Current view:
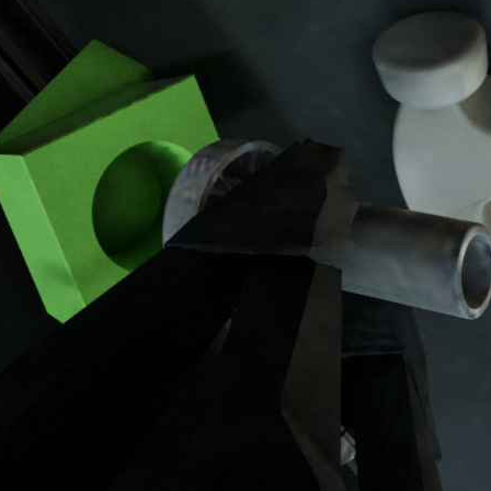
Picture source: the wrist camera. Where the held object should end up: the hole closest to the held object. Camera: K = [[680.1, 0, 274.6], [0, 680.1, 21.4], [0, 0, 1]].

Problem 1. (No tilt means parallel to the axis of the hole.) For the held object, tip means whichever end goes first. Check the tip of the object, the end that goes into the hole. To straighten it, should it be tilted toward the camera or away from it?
Away from it

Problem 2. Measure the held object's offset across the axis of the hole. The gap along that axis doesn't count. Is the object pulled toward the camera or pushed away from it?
pulled

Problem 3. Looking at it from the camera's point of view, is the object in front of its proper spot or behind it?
front
